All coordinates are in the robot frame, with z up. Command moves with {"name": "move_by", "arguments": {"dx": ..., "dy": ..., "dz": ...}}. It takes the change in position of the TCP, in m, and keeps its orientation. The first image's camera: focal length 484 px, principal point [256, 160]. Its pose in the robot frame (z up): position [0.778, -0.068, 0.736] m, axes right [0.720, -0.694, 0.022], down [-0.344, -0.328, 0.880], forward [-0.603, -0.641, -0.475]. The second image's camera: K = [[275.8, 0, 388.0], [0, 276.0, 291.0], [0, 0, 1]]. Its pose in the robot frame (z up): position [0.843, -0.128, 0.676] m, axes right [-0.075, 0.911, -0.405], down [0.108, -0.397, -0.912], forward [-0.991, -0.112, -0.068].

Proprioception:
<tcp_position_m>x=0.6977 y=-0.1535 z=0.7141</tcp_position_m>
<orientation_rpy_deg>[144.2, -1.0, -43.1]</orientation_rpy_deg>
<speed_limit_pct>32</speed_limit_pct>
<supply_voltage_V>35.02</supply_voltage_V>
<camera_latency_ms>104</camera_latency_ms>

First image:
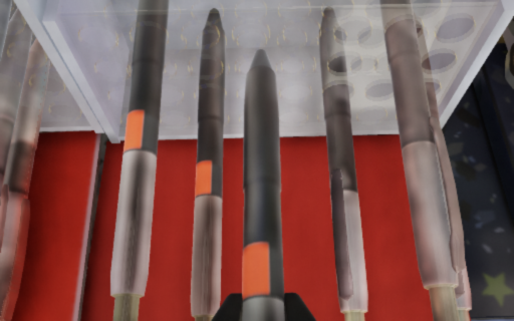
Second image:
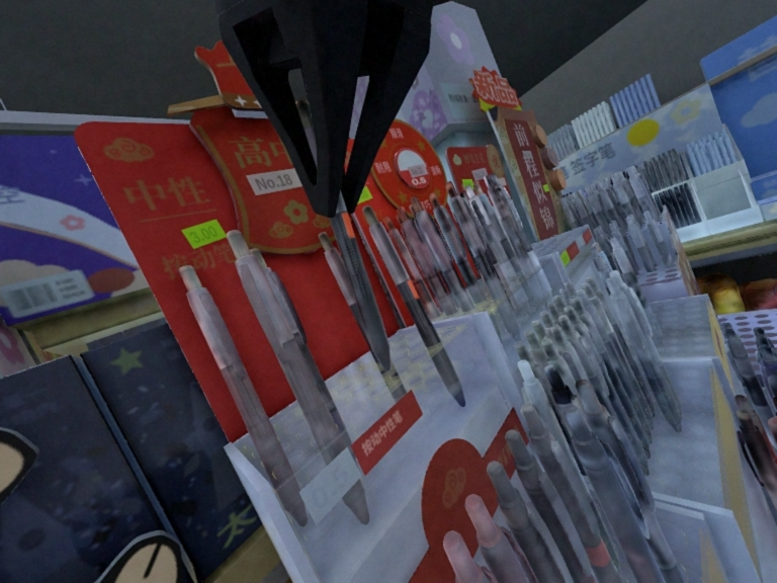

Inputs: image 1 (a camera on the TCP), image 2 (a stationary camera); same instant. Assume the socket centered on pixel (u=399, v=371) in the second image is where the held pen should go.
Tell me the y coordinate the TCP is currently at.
-0.1535 m
